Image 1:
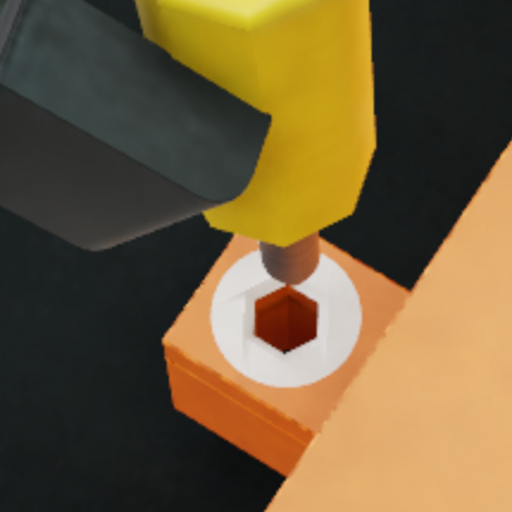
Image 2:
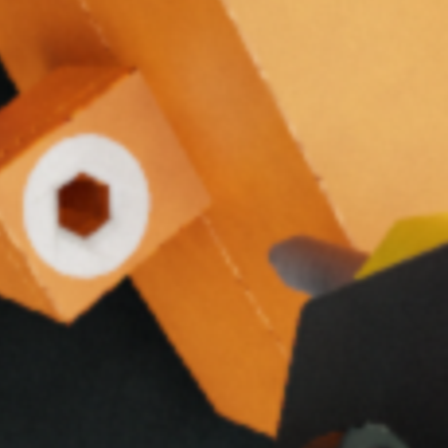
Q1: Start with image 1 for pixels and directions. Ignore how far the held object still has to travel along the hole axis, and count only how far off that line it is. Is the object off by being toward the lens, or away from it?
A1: Toward the lens, 7 mm.

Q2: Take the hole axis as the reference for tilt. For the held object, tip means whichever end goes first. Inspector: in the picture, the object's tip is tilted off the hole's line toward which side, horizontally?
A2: Right

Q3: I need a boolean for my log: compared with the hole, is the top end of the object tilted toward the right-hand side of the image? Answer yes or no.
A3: no

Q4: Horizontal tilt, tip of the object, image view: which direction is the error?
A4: Right

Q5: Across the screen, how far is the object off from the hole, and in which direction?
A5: 1 mm to the right

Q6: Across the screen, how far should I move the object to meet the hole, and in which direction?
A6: 1 mm to the left
